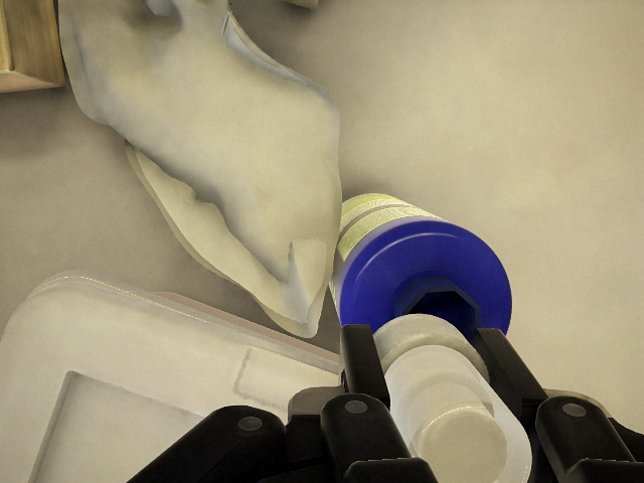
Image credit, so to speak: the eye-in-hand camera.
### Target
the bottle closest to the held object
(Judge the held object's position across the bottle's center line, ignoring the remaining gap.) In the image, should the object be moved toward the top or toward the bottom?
Top

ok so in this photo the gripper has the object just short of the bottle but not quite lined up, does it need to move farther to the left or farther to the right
farther to the right

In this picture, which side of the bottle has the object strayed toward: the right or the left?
It has strayed toward the left.

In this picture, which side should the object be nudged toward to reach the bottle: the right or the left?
It should be nudged toward the right.
